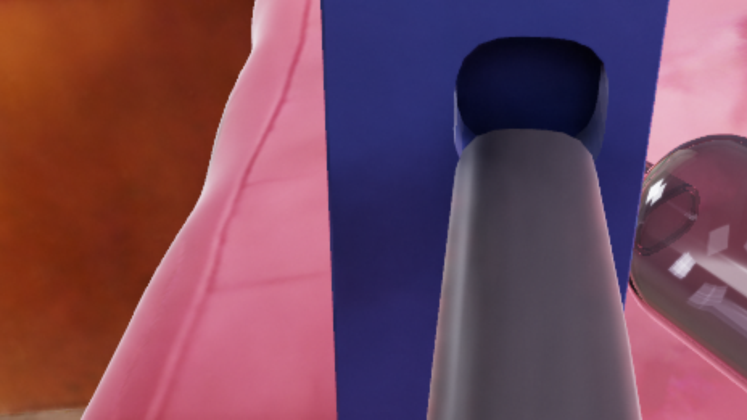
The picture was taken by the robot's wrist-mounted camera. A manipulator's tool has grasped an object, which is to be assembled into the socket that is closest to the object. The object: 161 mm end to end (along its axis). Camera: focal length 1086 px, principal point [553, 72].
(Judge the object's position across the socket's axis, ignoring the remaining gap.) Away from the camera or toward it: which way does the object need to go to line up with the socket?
toward
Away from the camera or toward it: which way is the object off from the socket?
away
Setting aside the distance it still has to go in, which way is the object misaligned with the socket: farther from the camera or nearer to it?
Farther
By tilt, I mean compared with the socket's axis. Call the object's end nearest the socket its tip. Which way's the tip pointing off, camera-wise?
Away from the camera.
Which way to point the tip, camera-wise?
Toward the camera.
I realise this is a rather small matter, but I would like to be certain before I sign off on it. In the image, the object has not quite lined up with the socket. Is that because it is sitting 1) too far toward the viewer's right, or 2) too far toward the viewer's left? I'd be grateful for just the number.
2
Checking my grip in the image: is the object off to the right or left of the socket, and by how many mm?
Left, 1.6 mm
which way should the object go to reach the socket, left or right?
right
